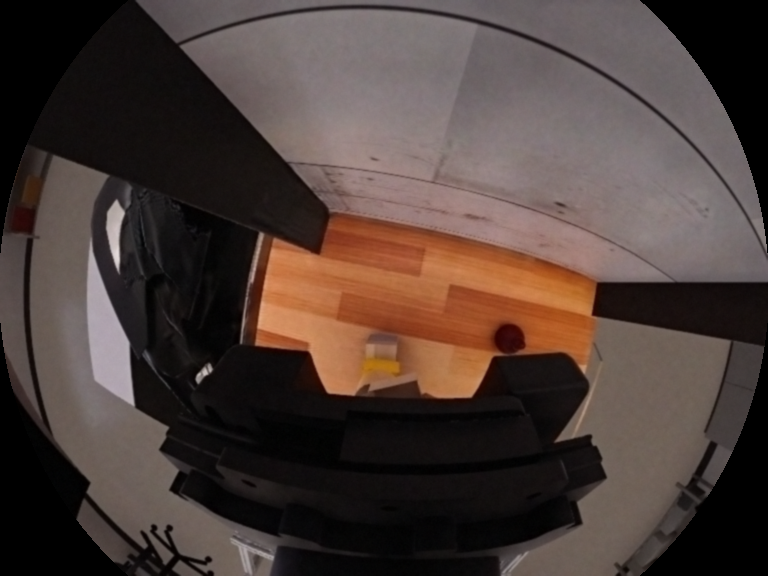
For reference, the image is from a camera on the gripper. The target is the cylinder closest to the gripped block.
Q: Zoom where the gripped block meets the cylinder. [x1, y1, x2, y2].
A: [330, 300, 490, 460]
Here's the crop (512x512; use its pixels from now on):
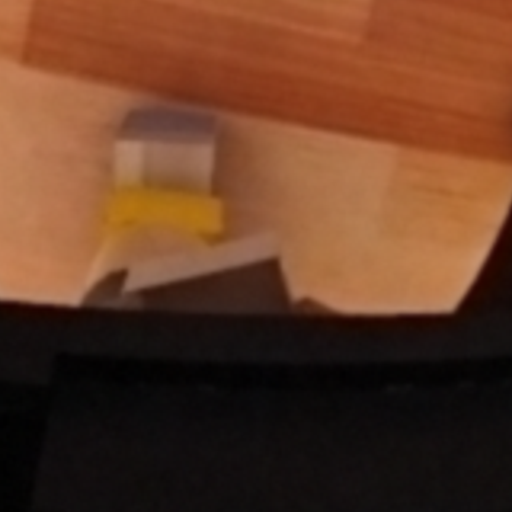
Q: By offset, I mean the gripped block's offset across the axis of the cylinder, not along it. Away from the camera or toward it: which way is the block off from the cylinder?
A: toward
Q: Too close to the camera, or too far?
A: Too close.
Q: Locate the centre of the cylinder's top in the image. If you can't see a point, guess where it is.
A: [147, 330]
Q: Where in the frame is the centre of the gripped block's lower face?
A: [220, 312]
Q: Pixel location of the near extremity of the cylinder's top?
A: [152, 263]
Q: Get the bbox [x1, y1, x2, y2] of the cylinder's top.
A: [74, 264, 220, 392]
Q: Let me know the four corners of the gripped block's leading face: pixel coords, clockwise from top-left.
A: [129, 264], [274, 229], [307, 355], [168, 386]
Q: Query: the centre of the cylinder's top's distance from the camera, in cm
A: 18.1 cm
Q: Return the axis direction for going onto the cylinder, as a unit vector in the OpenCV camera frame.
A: [0.05, -0.01, 1.00]
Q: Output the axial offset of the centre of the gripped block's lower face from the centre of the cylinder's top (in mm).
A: 3.2
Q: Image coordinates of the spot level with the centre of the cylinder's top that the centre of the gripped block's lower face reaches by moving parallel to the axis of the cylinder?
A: [220, 305]
